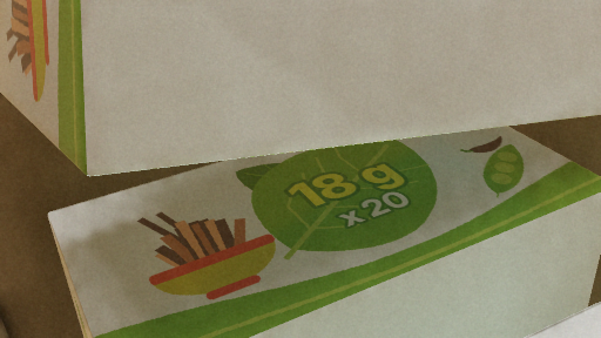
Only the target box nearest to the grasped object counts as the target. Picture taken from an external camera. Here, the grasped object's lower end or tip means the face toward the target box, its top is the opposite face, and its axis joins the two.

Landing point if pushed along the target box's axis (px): (339, 211)

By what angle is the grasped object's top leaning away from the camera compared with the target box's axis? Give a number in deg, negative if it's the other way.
14

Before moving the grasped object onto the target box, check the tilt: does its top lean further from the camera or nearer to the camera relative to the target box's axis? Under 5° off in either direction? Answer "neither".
Further
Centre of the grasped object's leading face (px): (336, 102)
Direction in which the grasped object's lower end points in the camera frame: [-0.06, 0.95, 0.29]

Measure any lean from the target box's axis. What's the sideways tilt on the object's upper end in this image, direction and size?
Right, 6°
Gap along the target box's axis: 31.8 mm

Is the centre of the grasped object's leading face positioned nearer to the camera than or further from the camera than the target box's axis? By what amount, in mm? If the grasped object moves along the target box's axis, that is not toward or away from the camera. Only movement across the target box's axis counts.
7.3 mm nearer

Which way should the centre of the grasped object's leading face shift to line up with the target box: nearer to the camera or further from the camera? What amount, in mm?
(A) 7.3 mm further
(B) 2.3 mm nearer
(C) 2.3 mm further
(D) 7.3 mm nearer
A
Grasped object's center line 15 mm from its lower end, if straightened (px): (335, 42)

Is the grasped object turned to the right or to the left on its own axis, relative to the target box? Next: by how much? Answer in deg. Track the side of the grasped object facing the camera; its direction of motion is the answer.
5° right
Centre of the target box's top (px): (331, 196)
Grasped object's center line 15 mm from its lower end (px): (341, 38)
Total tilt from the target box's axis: 15°
